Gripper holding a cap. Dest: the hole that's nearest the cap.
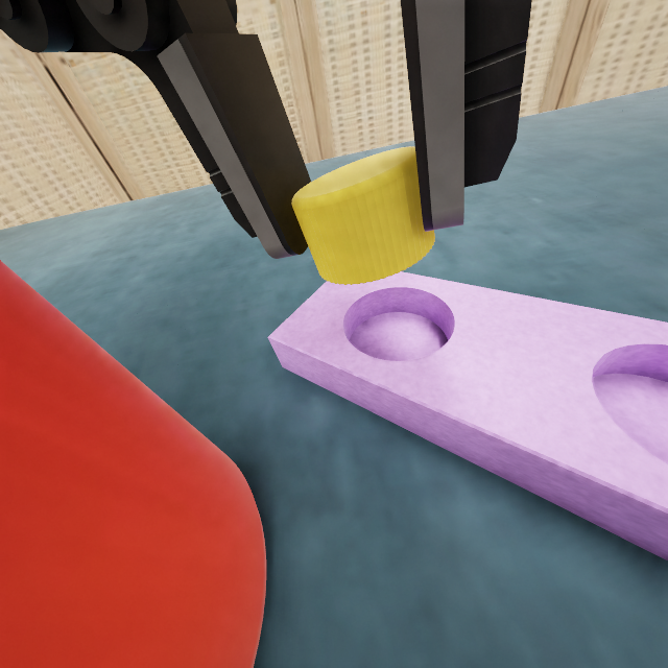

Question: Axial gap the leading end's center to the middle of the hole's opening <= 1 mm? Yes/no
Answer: no
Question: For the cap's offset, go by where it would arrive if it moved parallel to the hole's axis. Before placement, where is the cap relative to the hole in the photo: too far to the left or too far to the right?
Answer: It's too far to the left.
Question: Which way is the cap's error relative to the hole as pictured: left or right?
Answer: Left
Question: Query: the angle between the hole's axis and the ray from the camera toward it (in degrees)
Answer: 48
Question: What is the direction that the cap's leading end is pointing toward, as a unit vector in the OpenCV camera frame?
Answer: [0.33, 0.73, 0.60]
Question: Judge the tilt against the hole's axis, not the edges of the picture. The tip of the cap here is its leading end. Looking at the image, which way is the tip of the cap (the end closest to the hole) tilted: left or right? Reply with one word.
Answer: right
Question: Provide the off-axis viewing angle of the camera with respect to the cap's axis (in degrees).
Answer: 66
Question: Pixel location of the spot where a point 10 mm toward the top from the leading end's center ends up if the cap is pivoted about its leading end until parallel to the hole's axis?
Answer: (370, 212)
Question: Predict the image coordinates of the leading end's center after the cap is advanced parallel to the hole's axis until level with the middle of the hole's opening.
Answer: (378, 315)
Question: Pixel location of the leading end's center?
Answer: (373, 252)
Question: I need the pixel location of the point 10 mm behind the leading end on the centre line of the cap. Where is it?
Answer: (363, 213)
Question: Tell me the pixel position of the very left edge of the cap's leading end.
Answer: (319, 266)
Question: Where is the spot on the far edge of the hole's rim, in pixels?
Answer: (393, 287)
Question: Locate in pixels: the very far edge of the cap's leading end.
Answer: (374, 230)
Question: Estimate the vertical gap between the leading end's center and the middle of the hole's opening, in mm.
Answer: 21.4
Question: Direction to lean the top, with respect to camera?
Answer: Toward the camera.
